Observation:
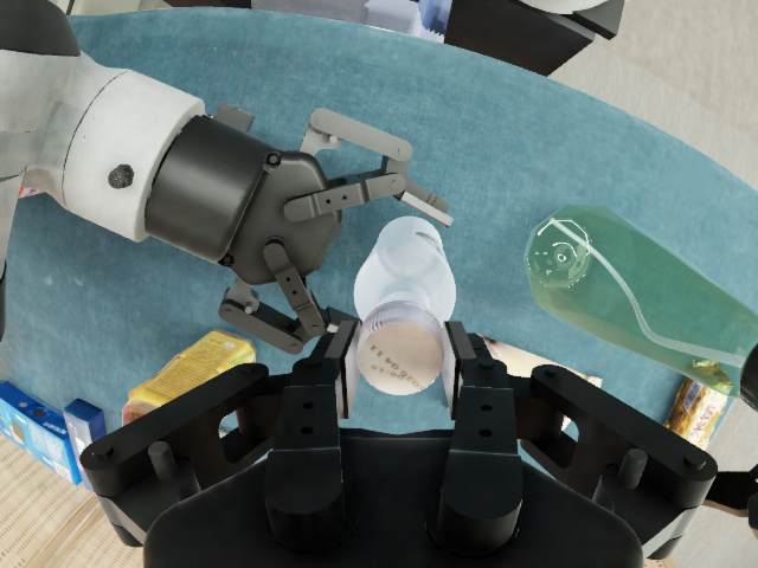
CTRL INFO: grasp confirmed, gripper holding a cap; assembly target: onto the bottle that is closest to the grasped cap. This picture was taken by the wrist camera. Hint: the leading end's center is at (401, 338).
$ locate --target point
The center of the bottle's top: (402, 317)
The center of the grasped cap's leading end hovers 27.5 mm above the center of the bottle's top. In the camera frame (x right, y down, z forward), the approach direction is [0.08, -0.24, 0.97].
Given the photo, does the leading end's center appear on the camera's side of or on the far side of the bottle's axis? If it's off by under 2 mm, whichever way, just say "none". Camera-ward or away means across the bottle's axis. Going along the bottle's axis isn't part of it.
none
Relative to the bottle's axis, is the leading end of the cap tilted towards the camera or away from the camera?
towards
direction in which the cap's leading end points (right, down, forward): [0.06, -0.30, 0.95]
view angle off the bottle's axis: 19.1°
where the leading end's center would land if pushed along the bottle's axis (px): (403, 316)
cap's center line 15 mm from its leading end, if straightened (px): (400, 354)
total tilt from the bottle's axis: 3.7°
